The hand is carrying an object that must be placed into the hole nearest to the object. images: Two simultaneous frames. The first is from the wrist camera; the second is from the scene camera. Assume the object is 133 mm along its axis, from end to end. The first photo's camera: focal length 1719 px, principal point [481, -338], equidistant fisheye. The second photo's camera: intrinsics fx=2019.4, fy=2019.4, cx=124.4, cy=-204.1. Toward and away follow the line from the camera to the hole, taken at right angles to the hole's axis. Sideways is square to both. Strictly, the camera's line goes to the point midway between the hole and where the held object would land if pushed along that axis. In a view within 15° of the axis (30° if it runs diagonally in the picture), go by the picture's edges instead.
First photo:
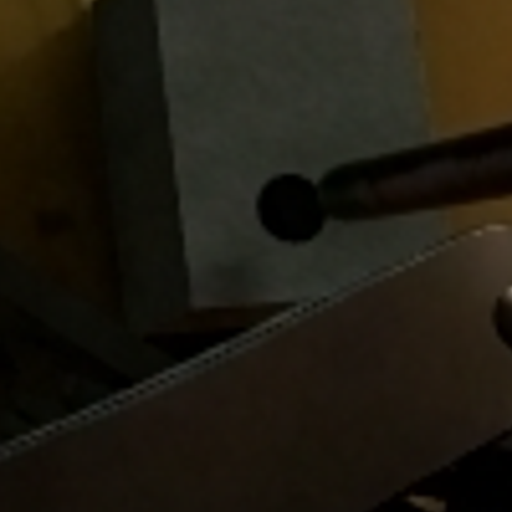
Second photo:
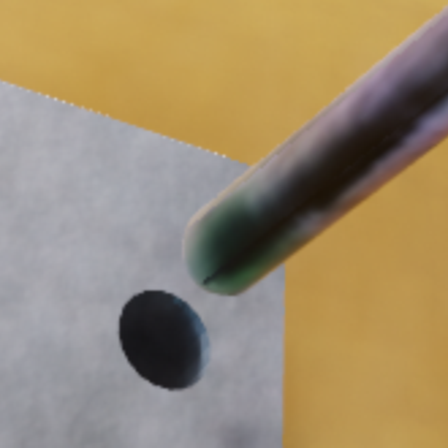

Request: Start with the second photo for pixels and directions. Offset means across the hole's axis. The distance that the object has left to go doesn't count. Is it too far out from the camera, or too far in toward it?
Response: Too far out from the camera, 3.1 mm.
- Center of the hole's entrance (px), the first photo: [292, 208]
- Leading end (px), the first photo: [341, 194]
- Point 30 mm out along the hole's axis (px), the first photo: [374, 166]
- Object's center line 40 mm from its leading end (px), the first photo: [474, 168]
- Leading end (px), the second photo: [209, 262]
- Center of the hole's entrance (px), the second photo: [164, 339]
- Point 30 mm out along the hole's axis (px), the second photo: [308, 192]
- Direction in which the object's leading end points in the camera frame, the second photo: [-0.54, 0.58, 0.61]
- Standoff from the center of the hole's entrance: 9.7 mm
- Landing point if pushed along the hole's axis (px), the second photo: [166, 306]
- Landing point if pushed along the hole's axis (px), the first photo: [315, 207]
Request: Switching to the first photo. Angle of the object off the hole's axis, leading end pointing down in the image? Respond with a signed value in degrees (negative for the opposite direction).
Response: -7
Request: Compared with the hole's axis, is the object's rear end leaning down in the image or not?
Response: Yes
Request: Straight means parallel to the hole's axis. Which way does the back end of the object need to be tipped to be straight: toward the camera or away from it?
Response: The back end needs to be tipped away from the camera.
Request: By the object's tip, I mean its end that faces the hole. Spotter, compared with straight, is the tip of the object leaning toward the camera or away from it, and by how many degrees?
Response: Away from the camera, 2°
